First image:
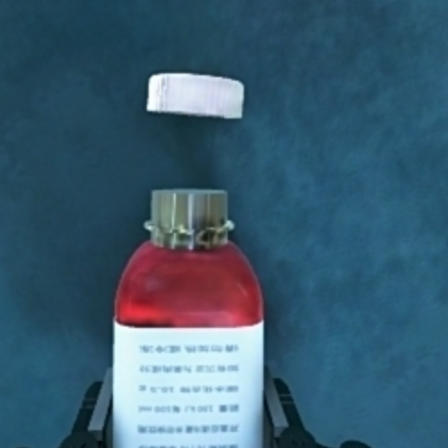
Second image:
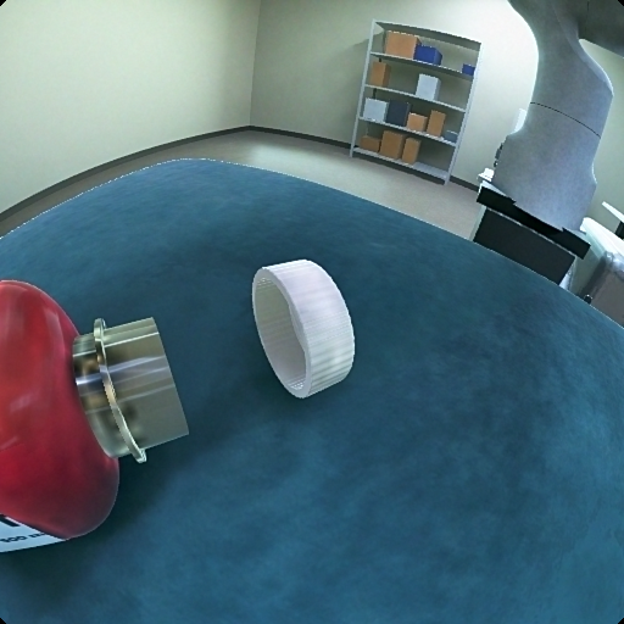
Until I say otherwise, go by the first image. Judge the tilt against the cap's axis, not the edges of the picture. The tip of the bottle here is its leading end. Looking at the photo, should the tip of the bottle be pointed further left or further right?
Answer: It should be pointed further right.
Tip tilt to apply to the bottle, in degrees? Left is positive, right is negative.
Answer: -4°
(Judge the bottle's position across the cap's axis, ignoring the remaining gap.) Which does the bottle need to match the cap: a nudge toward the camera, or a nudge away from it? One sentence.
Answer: It needs a nudge toward the camera.
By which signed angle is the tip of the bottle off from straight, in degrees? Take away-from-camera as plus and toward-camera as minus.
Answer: +7°
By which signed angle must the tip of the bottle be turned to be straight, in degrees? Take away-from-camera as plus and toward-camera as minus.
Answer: -7°
